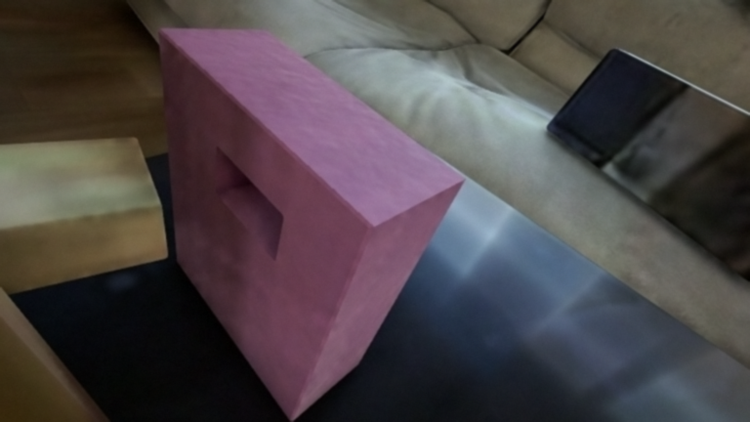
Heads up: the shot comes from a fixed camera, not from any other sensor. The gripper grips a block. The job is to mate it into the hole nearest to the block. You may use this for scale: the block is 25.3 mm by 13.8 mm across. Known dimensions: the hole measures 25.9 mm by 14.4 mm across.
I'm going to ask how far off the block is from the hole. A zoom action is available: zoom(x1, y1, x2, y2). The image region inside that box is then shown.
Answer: zoom(20, 0, 430, 410)
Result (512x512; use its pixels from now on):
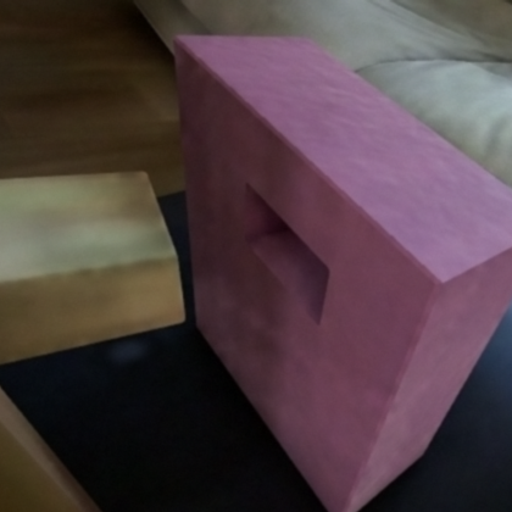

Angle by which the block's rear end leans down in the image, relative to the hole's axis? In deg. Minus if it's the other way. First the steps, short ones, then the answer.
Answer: Leading end at [165, 243]
10 mm back along its center line: [90, 253]
If it were straight, that would be at [94, 262]
The difference has a component of 10.1 px up in the image
At about 6.77 px/mm, that's 10.1 / 6.77 = 1.5 mm
Its rear end leans asin(1.5 / 10) = 9° that way, so its leading end points down in the image
=> -9

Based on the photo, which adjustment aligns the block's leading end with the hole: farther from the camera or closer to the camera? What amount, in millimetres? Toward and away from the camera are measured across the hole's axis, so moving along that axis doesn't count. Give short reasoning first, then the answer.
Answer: Leading end at [165, 243], hole at [282, 253]
Gap along the axis ≈ 15.1 mm
Pushed straight in, it lands at [251, 220]
Its miss has a component of 17.3 px farther from the camera
Scale that way ≈ 2.31 px/mm
Offset = 17.3 / 2.31 = 7.5 mm
=> closer, 7.5 mm

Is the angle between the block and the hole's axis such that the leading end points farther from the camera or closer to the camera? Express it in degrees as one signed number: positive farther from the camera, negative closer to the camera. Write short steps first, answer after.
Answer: Leading end at [165, 243]
10 mm back along its center line: [90, 253]
If it were straight, that would be at [94, 262]
The difference has a component of 1.5 px farther from the camera
At about 1.04 px/mm, that's 1.5 / 1.04 = 1.4 mm
Its rear end leans asin(1.4 / 10) = 8° that way, so its leading end points closer to the camera
=> -8

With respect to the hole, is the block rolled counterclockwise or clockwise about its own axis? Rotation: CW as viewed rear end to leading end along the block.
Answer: counterclockwise
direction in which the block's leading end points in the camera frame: [0.79, -0.18, 0.58]
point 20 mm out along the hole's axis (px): [161, 294]
